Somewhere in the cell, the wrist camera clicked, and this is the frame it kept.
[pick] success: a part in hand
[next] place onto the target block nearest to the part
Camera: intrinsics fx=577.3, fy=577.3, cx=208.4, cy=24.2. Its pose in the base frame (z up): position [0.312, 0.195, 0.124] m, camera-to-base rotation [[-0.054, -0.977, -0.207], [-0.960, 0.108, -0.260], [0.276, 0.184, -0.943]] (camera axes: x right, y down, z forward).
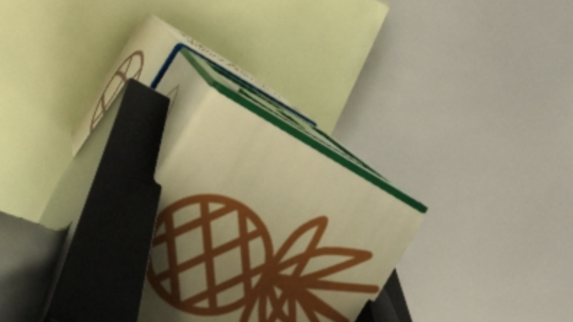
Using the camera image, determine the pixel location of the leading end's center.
[211, 172]

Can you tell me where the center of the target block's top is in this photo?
[205, 161]

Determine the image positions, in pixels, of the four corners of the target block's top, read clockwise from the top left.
[179, 40], [320, 124], [229, 270], [77, 203]

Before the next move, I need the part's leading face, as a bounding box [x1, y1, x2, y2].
[80, 45, 334, 292]

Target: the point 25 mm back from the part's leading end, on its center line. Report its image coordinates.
[247, 245]

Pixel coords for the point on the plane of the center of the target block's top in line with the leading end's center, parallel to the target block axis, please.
[206, 164]

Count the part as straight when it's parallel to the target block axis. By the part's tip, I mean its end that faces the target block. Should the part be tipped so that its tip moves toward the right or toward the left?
Its tip should move toward the left.

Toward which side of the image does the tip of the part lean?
Right

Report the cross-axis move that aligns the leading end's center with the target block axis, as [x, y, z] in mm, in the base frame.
[0.5, 0.1, 0.0]

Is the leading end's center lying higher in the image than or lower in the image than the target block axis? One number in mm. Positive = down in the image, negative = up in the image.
0.5

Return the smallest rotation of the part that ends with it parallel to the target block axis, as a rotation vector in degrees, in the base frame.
[6, -6, 0]

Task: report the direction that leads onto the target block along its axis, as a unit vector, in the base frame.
[0.00, 0.00, -1.00]

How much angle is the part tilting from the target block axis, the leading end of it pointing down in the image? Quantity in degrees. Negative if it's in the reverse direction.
6

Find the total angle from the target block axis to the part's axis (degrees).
9°
